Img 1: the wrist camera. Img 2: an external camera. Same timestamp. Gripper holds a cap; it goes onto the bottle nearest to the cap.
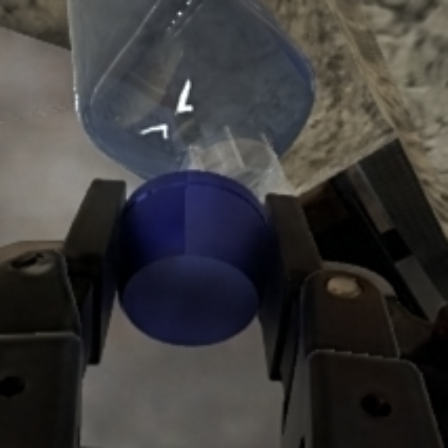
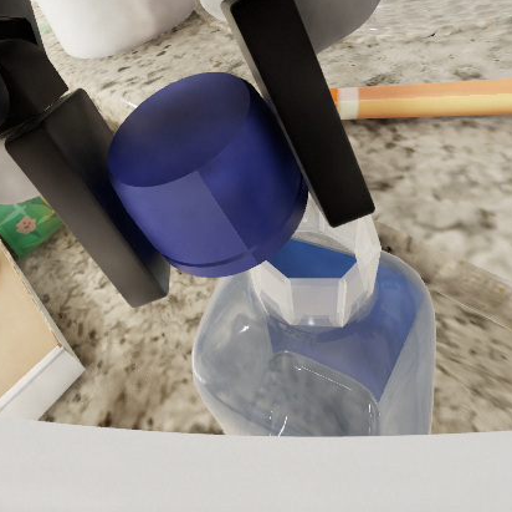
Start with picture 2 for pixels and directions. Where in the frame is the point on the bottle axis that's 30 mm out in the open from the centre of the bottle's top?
(302, 104)
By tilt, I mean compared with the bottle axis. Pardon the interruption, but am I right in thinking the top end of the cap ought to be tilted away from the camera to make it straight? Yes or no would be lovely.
Yes
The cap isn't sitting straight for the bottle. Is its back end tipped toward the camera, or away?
Toward
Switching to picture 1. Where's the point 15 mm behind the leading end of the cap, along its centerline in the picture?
(191, 278)
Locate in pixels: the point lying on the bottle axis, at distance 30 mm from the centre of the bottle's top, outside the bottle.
(283, 308)
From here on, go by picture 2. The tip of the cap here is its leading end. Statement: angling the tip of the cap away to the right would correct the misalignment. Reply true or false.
false
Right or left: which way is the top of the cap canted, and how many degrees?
Left, 12 degrees
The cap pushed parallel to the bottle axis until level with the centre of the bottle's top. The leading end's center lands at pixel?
(232, 228)
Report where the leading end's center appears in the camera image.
(225, 201)
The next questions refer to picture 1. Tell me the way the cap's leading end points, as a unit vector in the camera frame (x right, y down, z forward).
[-0.01, -0.60, 0.80]
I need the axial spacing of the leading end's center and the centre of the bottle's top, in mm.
9.0
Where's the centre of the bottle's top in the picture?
(244, 209)
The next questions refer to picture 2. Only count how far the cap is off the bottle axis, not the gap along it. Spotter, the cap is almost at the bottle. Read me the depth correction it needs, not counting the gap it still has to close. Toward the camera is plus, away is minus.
+1.5 mm
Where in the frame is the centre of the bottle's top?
(306, 227)
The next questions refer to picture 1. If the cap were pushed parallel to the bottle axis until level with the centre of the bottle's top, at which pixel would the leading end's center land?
(186, 200)
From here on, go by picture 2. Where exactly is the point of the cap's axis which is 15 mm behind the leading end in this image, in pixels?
(192, 150)
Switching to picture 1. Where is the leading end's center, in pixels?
(194, 226)
